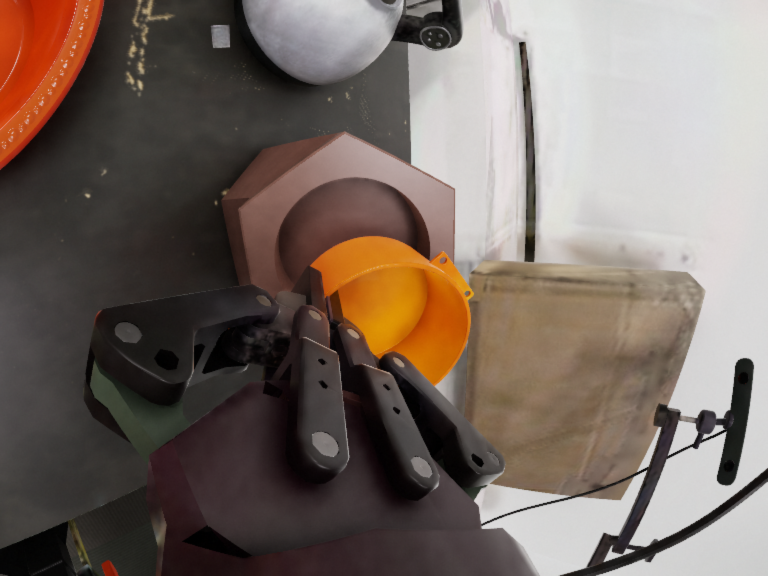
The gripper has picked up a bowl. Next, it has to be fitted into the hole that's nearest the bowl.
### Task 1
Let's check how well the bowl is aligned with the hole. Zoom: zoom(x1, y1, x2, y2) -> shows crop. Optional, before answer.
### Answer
zoom(220, 150, 550, 480)
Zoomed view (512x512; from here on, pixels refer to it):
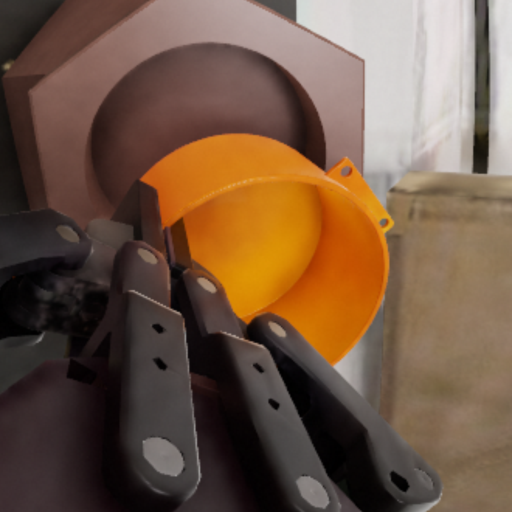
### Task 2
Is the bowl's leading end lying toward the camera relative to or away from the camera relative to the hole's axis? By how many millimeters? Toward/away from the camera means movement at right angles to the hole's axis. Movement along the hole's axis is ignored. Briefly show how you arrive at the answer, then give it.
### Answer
Leading end at x=223, y=236, hole at x=207, y=166
Gap along the axis ≈ 7.7 mm
Pushed straight in, it lands at x=220, y=227
Its miss has a component of 61.9 px away from the camera
Scale that way ≈ 2.57 px/mm
Offset = 61.9 / 2.57 = 24.1 mm
=> 24.1 mm away
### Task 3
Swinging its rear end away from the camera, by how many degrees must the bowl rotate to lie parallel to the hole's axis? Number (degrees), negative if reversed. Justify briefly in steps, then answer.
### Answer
If it were straight, the bowl would be seen about 27° from end-on
It's seen about 34° from end-on
Its rear end leans 34 - 27 = 7° away from the camera, so its leading end points toward the camera
=> -7
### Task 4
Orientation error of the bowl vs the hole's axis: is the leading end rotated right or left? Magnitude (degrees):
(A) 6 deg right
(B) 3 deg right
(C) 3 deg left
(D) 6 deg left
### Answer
D
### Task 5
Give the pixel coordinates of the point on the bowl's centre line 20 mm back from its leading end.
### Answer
x=239, y=266
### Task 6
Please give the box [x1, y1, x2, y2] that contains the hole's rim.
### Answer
[84, 43, 326, 274]
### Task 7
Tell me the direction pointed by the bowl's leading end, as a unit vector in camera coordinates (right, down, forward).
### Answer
[-0.31, -0.46, 0.83]
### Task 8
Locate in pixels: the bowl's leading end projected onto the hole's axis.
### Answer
x=210, y=173
